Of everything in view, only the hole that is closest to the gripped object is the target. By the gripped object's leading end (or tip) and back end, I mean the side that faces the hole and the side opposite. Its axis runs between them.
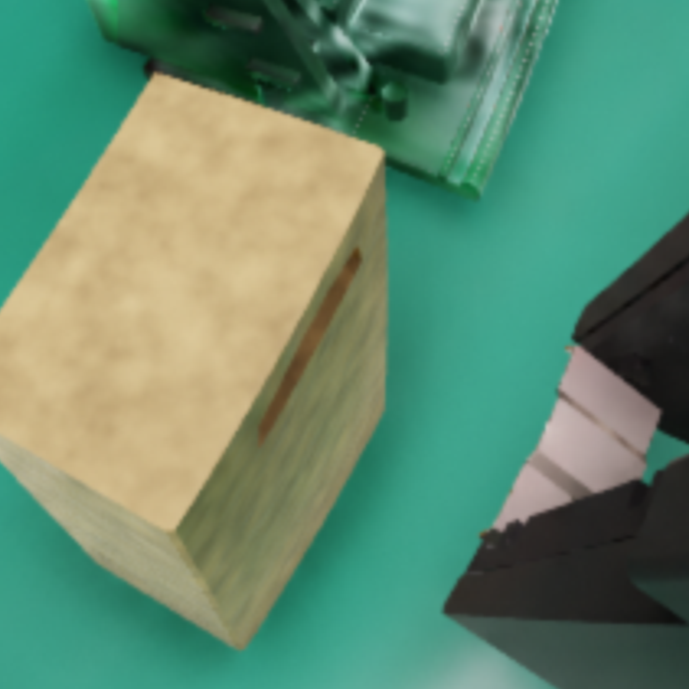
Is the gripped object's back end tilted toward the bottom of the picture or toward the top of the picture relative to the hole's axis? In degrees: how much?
9° down
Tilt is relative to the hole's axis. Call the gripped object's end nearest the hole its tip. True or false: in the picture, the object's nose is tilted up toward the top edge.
True
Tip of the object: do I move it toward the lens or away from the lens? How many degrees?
Away from the lens, 23°
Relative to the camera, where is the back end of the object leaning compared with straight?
Away from the camera
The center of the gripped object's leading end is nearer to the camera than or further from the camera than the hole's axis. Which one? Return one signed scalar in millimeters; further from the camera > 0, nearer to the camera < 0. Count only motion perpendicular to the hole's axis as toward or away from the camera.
-1.6
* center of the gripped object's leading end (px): [534, 434]
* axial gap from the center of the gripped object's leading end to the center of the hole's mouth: 20.9 mm
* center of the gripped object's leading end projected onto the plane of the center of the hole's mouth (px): [310, 331]
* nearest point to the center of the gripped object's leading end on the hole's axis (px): [531, 441]
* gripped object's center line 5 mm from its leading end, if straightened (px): [588, 461]
